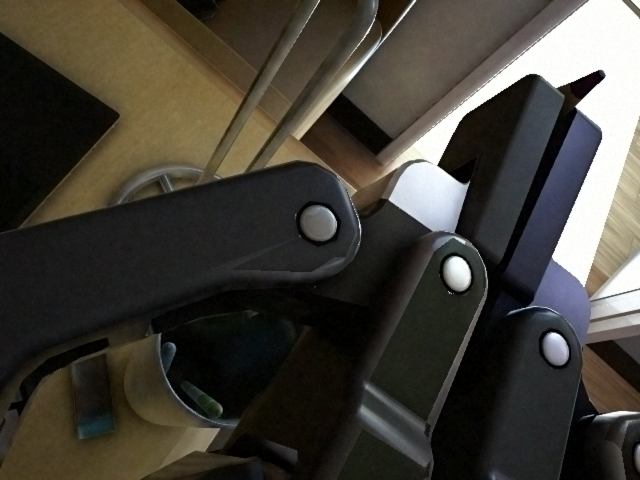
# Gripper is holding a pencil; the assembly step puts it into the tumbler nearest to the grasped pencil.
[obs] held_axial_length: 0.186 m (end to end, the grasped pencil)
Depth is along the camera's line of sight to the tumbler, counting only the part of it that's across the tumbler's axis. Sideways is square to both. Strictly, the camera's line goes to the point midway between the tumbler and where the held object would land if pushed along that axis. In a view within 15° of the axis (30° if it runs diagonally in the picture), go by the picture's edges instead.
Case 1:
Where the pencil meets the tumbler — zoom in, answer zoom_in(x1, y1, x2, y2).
zoom_in(60, 170, 370, 480)
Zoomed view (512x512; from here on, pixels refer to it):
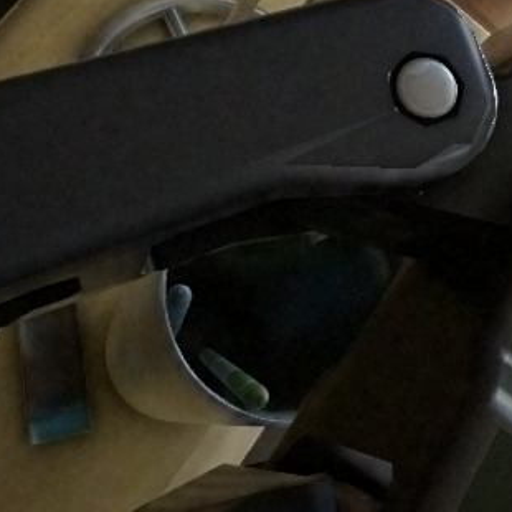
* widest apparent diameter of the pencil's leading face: 22 px
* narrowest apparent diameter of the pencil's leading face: 21 px
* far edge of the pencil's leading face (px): x=317, y=228
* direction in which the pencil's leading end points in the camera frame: [-0.42, 0.32, 0.85]
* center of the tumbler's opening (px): x=295, y=286
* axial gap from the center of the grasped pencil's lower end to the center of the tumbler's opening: 23.6 mm
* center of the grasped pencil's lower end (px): x=308, y=234
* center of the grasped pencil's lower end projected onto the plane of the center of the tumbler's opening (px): x=285, y=249
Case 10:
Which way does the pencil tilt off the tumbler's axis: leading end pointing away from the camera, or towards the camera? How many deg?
Can't tell exactly from this view: probably between 44° towards and 8° away. I'd look again from closer, or from another side.
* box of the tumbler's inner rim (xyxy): [166, 165, 409, 418]
